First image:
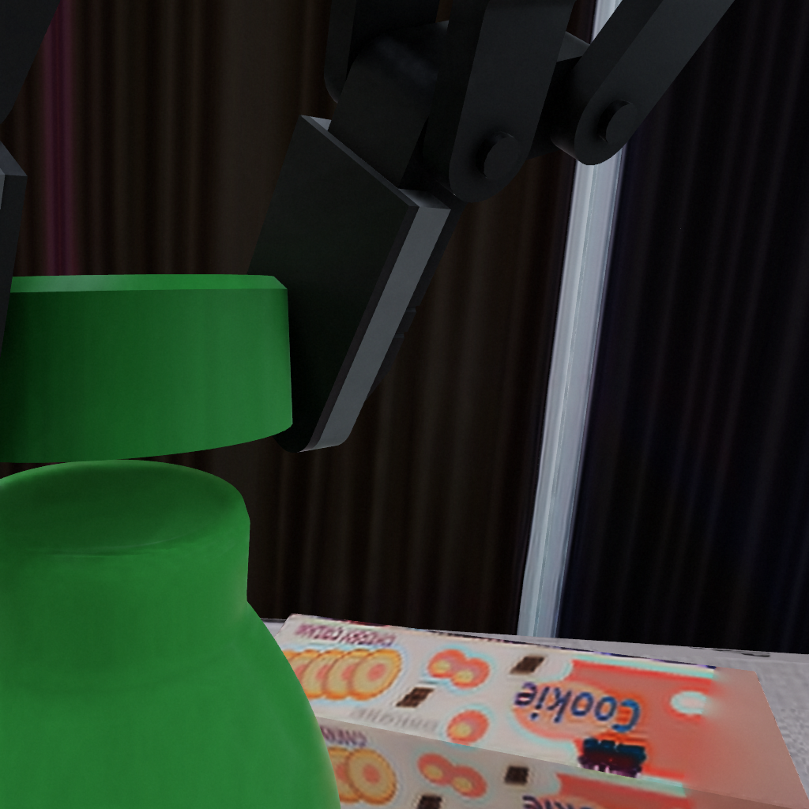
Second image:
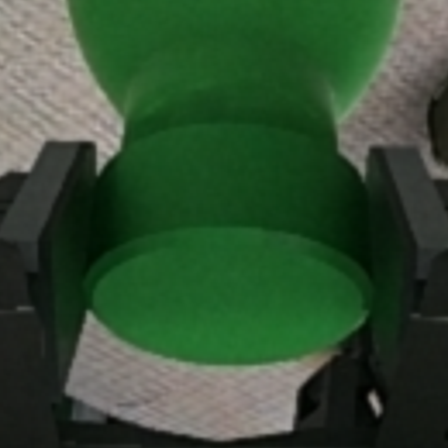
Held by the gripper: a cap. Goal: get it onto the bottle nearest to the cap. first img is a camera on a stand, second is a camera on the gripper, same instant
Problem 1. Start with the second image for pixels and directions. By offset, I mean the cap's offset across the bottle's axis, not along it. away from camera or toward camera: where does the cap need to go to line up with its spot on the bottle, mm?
away from camera, 3 mm

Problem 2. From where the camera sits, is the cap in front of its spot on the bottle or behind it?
in front

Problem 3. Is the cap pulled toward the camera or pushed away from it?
pulled

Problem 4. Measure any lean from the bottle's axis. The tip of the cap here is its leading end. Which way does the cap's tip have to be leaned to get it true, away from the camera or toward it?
Away
